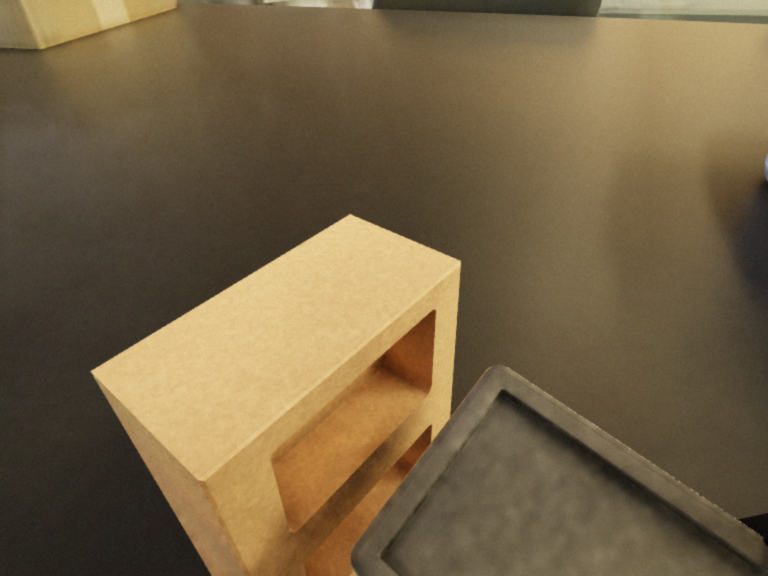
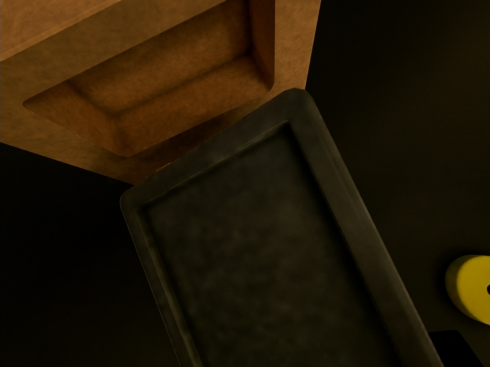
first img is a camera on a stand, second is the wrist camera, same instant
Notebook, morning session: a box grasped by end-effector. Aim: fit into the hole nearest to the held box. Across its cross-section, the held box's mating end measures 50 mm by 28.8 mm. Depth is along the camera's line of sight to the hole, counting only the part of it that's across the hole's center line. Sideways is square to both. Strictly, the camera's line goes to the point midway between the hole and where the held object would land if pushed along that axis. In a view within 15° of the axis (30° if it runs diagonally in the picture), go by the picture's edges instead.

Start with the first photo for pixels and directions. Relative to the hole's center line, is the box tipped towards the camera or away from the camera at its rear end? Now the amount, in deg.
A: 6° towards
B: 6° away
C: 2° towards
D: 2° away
B

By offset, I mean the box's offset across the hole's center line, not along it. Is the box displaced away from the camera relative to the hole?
Yes

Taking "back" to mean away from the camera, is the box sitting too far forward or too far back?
too far back

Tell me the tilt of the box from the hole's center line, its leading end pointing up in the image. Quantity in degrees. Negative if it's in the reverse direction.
+4

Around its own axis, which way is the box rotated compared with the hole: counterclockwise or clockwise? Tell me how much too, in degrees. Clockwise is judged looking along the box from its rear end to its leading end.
Counterclockwise, 20°

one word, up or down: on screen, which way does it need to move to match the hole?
up

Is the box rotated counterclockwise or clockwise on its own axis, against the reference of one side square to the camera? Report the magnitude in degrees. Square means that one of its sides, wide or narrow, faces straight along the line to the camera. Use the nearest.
Clockwise, 6°

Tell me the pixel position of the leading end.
(429, 467)

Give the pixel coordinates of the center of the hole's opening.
(367, 416)

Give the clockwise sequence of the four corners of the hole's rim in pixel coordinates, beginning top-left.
(266, 457), (435, 307), (432, 390), (291, 536)

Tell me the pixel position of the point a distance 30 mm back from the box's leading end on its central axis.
(551, 566)

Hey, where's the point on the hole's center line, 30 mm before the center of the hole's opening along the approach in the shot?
(484, 497)

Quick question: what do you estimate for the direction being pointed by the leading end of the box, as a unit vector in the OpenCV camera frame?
[-0.75, -0.49, 0.44]

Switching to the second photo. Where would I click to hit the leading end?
(221, 155)

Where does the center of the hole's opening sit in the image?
(177, 94)

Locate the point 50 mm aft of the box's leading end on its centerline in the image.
(302, 351)

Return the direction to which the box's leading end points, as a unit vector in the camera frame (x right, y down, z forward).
[-0.39, -0.91, 0.13]

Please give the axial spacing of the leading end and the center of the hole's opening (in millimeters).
14.8 mm

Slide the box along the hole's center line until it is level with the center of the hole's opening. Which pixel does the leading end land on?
(202, 109)

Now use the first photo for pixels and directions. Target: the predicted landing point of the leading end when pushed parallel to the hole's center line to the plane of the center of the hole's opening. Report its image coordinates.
(378, 431)
